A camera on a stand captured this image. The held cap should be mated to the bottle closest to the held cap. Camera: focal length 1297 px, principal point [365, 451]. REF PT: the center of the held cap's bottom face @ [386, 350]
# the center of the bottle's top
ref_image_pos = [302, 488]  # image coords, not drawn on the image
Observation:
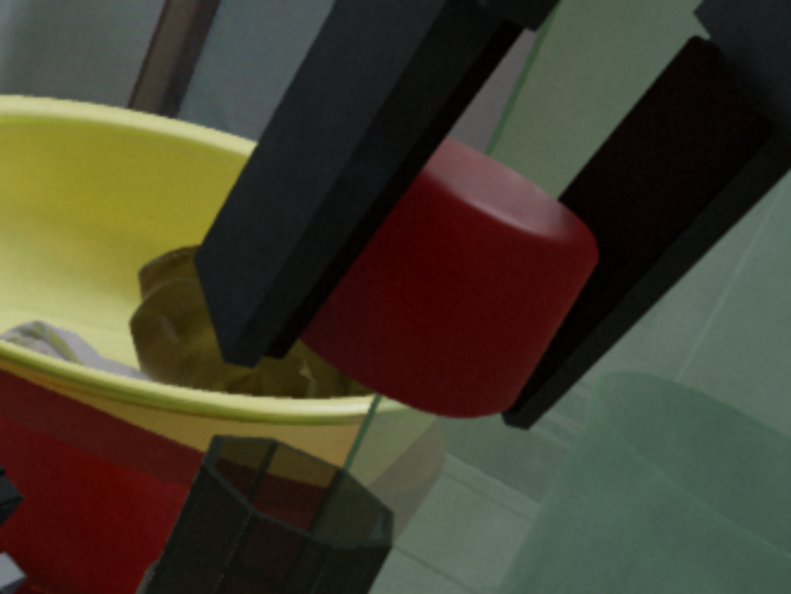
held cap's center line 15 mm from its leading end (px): [447, 237]
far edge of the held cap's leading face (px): [403, 314]
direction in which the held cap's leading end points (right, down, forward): [-0.44, 0.80, 0.40]
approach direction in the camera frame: [-0.41, 0.84, 0.35]
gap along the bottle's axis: 19.5 mm
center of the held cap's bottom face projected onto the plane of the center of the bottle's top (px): [319, 489]
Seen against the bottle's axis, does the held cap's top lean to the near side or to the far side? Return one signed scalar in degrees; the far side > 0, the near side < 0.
-3.4
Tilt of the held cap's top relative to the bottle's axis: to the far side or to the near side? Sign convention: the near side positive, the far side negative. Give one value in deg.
+3.4
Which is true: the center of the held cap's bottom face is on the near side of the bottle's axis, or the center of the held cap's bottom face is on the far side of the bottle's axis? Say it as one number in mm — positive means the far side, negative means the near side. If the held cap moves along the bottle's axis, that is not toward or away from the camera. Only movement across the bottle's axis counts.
+1.9
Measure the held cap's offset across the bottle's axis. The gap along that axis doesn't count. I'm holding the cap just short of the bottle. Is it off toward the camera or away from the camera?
It's off away from the camera.
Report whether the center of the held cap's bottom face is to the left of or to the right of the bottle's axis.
right
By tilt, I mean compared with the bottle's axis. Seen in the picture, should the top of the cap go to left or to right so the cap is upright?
left
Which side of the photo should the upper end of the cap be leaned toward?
The left.
